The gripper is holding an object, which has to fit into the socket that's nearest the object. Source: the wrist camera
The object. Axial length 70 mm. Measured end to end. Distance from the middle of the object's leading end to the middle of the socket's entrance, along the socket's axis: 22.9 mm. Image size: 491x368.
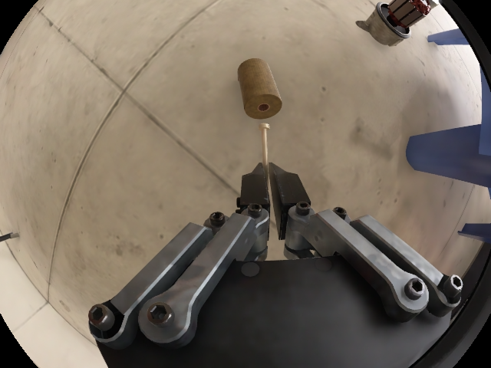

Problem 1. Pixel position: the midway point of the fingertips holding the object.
(264, 165)

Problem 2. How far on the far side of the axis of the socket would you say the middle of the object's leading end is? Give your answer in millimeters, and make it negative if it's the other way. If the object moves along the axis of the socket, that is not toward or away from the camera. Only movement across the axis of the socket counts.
-8

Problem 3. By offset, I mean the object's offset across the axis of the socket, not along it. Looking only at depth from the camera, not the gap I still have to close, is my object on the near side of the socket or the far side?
It's on the near side.

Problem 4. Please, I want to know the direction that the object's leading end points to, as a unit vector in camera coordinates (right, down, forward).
[-0.01, -1.00, 0.09]

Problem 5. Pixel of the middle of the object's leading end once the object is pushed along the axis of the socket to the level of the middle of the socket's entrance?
(258, 102)

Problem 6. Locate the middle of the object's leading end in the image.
(263, 124)

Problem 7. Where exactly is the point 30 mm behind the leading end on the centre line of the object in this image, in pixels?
(265, 165)

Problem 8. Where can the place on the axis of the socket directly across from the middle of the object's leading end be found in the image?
(269, 129)

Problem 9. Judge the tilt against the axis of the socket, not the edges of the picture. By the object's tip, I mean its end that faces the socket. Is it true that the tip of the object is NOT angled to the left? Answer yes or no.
yes

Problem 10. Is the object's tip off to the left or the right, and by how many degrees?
The right, 10°

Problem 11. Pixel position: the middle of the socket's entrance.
(263, 107)

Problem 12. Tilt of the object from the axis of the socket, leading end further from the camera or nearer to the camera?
nearer

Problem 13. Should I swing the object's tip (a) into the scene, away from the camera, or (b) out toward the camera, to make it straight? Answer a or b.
a
